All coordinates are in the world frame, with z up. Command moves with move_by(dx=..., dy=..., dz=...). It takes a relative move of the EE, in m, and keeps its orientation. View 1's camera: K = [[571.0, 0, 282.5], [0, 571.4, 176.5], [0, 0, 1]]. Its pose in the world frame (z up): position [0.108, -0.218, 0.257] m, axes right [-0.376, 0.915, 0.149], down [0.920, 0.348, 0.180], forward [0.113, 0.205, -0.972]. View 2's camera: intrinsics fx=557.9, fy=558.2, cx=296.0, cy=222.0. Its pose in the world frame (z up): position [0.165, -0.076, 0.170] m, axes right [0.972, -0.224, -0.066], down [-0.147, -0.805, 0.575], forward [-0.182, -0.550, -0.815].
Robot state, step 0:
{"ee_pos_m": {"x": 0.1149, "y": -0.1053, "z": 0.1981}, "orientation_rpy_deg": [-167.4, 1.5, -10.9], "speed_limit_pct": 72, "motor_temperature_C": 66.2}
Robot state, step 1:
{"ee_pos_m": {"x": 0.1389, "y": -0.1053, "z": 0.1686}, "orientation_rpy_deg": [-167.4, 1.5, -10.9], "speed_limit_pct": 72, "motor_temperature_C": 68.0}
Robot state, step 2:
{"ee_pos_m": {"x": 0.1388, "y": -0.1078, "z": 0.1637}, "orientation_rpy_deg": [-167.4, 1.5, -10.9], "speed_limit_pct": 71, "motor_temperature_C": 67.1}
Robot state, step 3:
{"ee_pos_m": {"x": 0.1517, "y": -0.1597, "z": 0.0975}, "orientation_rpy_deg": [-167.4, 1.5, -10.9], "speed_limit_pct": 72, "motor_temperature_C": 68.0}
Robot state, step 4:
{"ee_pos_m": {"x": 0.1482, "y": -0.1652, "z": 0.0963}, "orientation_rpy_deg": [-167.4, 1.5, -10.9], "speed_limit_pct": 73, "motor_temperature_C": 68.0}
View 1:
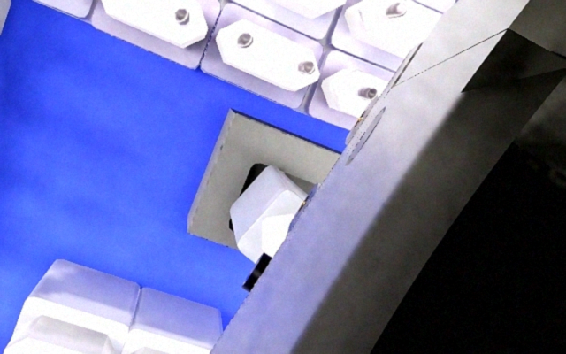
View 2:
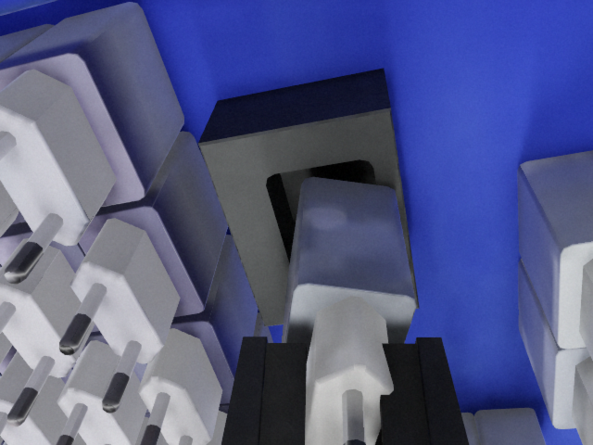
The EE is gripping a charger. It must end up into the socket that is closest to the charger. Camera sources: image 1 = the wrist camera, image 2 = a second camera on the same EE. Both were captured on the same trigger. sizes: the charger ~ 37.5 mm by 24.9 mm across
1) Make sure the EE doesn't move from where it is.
move_by(dx=0.0000, dy=0.0000, dz=0.0000)
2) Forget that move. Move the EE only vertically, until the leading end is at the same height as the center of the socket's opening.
move_by(dx=0.0000, dy=0.0000, dz=-0.0019)
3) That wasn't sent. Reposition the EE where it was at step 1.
move_by(dx=-0.0093, dy=0.0599, dz=0.0723)
